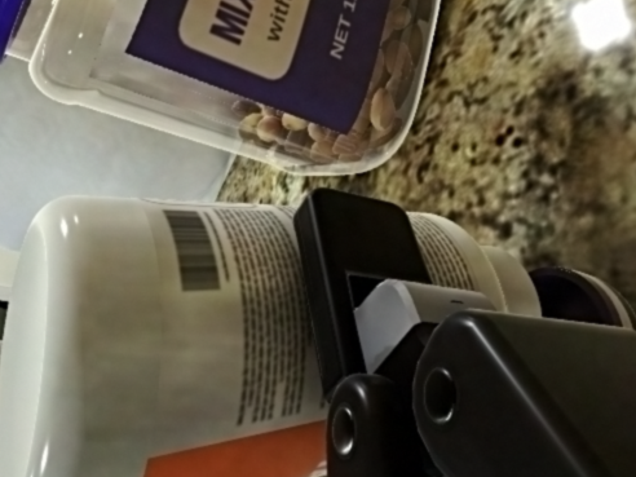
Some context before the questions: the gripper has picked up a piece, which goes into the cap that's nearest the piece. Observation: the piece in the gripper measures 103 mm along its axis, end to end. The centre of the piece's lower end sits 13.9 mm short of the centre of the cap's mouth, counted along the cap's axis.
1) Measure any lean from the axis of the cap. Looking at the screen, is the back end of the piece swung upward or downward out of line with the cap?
downward

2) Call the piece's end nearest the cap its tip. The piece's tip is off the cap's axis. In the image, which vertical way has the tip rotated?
Up

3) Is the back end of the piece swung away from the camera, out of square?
No

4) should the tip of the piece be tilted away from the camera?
no

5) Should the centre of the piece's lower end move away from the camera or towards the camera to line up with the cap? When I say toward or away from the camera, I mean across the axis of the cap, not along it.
towards
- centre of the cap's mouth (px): [546, 343]
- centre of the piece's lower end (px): [487, 313]
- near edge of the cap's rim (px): [607, 356]
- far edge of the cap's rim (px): [495, 333]
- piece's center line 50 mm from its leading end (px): [323, 330]
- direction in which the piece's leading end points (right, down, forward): [0.77, 0.13, 0.62]
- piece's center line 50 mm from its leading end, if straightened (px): [324, 281]
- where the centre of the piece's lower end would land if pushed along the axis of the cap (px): [522, 320]
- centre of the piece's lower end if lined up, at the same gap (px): [510, 337]
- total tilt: 11.5 degrees
